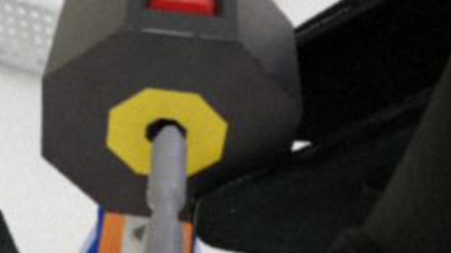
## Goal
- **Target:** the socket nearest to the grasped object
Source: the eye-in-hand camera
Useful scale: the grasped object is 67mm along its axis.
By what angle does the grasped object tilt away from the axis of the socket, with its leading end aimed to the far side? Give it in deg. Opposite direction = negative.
0
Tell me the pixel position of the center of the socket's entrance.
[165, 134]
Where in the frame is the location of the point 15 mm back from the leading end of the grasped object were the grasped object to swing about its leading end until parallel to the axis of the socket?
[166, 195]
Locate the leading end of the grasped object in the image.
[170, 130]
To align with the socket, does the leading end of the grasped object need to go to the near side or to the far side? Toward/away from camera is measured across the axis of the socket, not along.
Far side
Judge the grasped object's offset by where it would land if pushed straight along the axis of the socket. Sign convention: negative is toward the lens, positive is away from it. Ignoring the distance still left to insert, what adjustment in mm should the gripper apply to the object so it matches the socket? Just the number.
10.9
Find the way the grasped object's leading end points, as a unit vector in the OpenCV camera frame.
[0.09, -0.61, 0.79]
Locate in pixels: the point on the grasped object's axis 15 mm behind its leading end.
[166, 194]
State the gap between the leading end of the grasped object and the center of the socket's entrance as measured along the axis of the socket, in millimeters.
10.7
